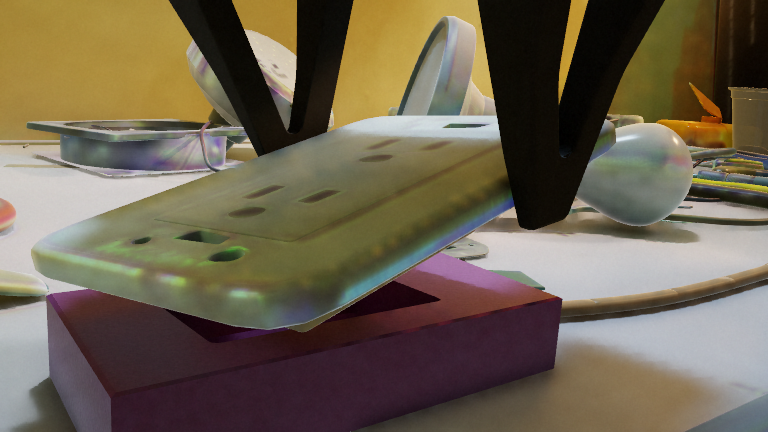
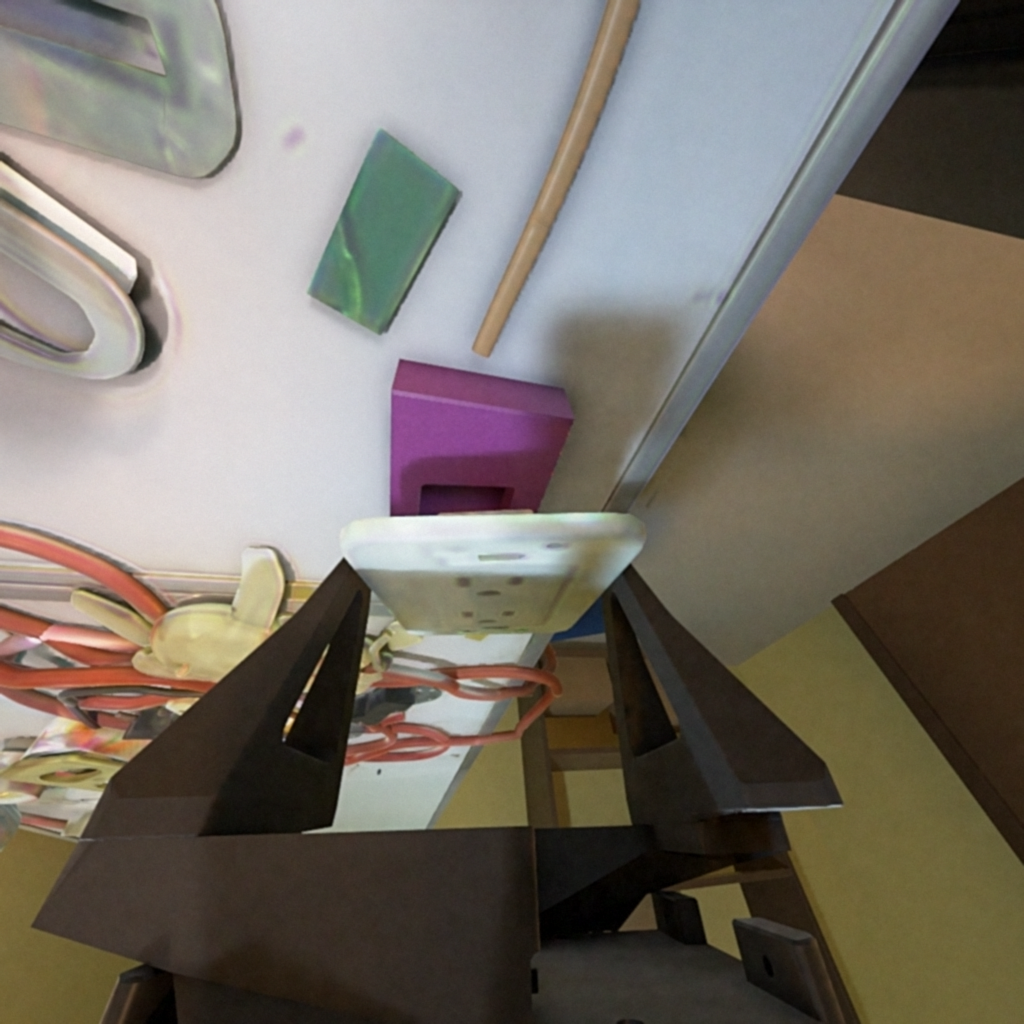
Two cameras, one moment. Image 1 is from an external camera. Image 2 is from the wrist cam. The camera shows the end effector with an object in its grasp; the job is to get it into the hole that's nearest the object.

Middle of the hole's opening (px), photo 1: [298, 297]
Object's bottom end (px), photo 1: [349, 267]
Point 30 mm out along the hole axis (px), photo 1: [303, 179]
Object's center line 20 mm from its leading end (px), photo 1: [335, 189]
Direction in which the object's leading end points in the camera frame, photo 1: [0.15, 0.93, 0.33]
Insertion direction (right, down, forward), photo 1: [-0.06, 0.98, 0.21]
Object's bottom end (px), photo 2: [485, 545]
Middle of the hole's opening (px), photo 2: [457, 537]
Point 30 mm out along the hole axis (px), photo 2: [456, 599]
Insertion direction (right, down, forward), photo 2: [-0.08, -0.72, 0.69]
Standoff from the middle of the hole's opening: 9.6 mm
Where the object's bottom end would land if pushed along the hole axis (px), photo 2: [484, 527]
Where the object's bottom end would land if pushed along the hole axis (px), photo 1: [347, 305]
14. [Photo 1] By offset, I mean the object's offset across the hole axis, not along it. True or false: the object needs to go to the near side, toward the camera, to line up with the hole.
False
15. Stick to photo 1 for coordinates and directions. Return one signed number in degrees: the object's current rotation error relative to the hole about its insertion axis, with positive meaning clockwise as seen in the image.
-11
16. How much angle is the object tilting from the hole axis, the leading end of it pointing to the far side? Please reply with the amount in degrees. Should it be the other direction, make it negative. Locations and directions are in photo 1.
7
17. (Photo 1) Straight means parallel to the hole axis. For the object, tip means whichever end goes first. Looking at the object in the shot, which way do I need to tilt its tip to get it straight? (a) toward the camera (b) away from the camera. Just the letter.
a
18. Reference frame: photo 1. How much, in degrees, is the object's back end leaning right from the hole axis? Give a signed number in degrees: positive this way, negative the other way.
-13
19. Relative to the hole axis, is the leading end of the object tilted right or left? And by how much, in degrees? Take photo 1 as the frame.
Right, 13°
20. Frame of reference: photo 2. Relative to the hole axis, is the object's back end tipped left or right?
Left
